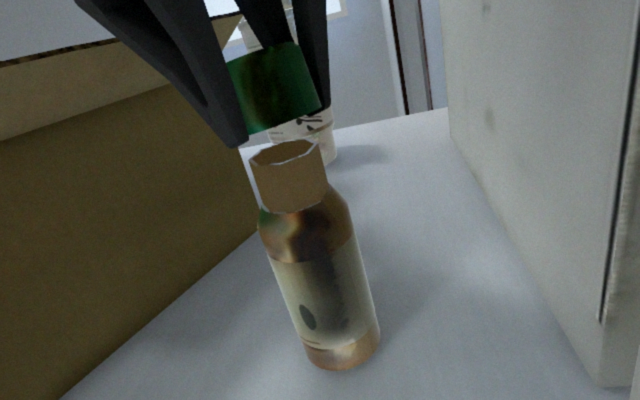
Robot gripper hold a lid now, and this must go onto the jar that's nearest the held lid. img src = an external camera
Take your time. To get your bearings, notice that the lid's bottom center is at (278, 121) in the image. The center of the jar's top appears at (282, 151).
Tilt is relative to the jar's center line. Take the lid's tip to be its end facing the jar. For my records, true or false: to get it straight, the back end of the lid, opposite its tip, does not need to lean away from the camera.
True
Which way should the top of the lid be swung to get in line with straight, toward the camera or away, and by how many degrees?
Toward the camera, 9°
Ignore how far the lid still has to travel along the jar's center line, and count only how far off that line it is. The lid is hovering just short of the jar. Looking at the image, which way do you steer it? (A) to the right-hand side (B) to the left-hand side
B
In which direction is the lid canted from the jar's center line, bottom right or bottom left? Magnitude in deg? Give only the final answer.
right, 4°
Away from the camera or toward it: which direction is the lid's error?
Toward the camera.
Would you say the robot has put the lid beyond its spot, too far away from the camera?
No
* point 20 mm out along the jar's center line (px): (266, 98)
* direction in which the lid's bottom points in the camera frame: [0.33, 0.90, 0.28]
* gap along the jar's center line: 11.5 mm
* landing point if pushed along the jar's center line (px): (287, 152)
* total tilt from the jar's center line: 10°
